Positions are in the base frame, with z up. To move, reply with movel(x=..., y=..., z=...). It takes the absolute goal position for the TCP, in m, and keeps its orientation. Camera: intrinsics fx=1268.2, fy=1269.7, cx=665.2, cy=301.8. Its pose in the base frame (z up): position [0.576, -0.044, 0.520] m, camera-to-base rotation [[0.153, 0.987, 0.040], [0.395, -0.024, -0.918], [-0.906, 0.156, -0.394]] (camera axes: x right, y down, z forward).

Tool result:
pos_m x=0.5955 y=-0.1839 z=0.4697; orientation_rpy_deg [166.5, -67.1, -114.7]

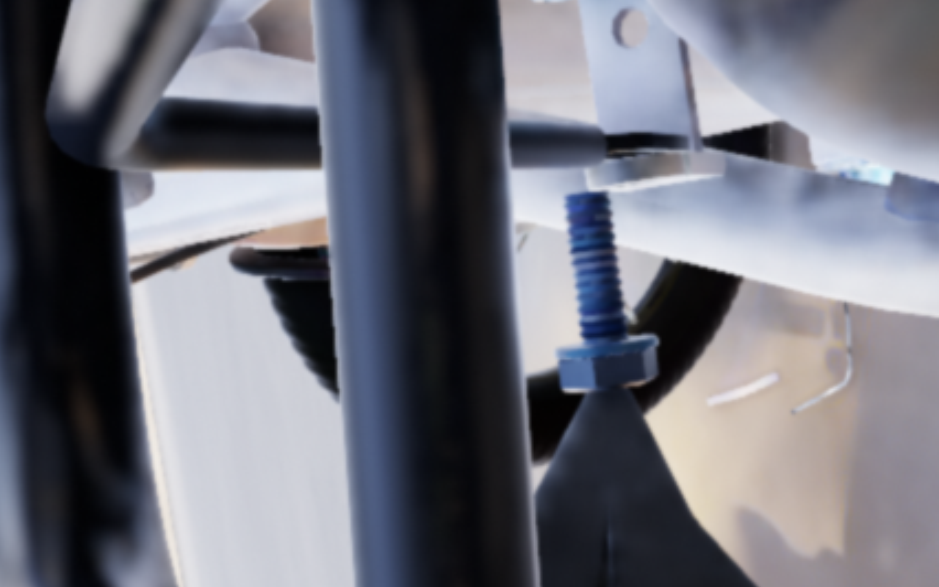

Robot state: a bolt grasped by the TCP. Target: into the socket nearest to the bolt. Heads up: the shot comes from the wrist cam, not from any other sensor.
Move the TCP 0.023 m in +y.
movel(x=0.5955, y=-0.1609, z=0.4697)
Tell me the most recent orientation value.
[166.5, -67.1, -114.7]
